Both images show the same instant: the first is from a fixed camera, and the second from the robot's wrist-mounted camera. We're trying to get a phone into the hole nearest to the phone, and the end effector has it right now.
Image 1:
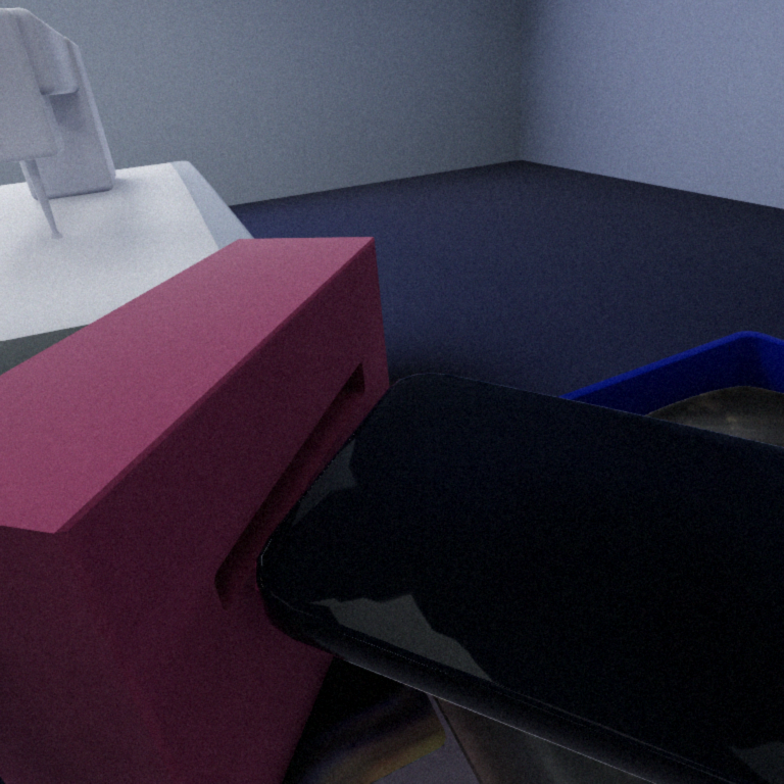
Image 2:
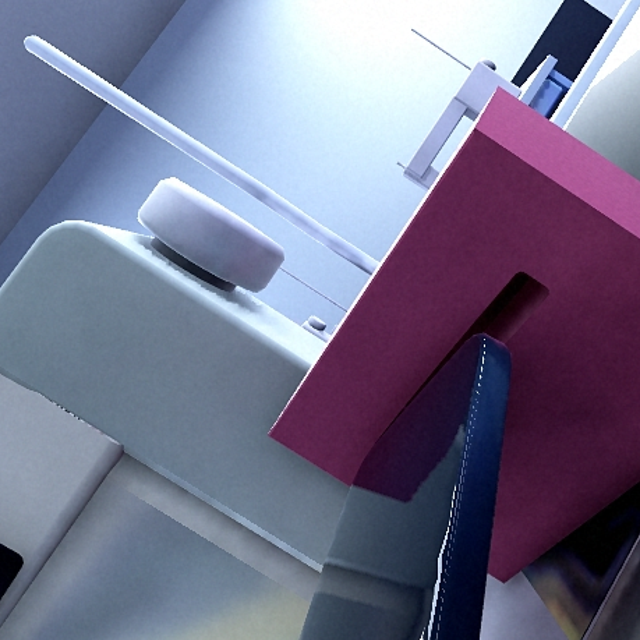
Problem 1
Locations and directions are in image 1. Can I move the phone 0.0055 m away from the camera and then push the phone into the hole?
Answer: No. Swing the phone's rear end 10 deg up in the image, pivoting on its leading end. Then make that move, and guide it straight in.

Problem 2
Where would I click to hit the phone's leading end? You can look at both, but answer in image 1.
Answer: (337, 461)

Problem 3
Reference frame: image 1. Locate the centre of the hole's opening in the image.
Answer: (309, 458)

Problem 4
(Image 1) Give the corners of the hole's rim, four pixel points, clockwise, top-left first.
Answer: (361, 359), (365, 390), (225, 615), (211, 573)

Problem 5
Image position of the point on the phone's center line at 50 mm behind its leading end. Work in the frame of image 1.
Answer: (559, 525)

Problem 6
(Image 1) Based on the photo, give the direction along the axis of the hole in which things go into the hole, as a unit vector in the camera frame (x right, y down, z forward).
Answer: [-0.96, -0.06, 0.28]

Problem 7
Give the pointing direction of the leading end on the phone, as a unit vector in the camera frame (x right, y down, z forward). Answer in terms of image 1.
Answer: [-0.92, -0.22, 0.32]

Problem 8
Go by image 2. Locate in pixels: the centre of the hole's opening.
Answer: (449, 378)

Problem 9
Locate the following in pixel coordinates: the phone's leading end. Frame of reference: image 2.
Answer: (425, 403)

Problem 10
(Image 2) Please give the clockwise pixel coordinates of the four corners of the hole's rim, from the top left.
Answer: (519, 268), (552, 291), (395, 464), (368, 447)

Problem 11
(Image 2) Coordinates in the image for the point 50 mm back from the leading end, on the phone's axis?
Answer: (380, 588)

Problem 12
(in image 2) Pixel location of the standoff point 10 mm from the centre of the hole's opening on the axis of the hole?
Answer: (442, 401)

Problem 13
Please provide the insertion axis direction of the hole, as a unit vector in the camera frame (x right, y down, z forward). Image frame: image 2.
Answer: [0.23, -0.44, 0.87]

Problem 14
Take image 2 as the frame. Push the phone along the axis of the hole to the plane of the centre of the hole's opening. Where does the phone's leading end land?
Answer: (432, 382)

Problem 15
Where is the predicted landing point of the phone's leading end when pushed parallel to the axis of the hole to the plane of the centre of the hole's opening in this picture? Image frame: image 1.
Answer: (299, 458)

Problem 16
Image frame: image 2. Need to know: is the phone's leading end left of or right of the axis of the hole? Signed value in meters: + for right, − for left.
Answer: -0.0044
